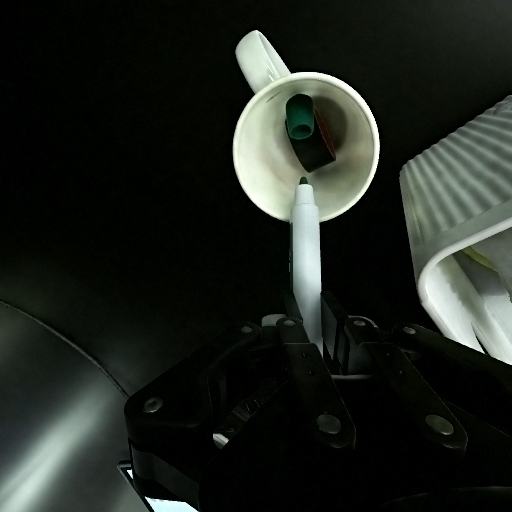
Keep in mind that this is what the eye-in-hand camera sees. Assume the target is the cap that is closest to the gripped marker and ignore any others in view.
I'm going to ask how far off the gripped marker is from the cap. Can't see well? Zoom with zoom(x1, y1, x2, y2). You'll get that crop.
zoom(230, 120, 400, 290)
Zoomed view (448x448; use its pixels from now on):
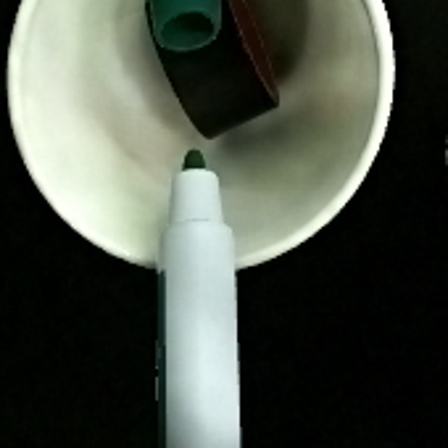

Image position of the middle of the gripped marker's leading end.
[193, 151]

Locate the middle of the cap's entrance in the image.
[187, 31]

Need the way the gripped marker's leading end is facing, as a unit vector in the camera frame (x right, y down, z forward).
[0.02, -0.98, 0.22]

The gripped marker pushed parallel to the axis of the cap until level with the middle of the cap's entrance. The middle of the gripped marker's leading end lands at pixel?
[189, 29]

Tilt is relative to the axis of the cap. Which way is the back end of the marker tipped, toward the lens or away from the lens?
Away from the lens

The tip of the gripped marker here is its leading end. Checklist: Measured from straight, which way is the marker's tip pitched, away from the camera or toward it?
The tip is pitched 3.8° toward the camera.

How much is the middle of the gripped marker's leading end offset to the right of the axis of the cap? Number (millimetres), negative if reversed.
0.6
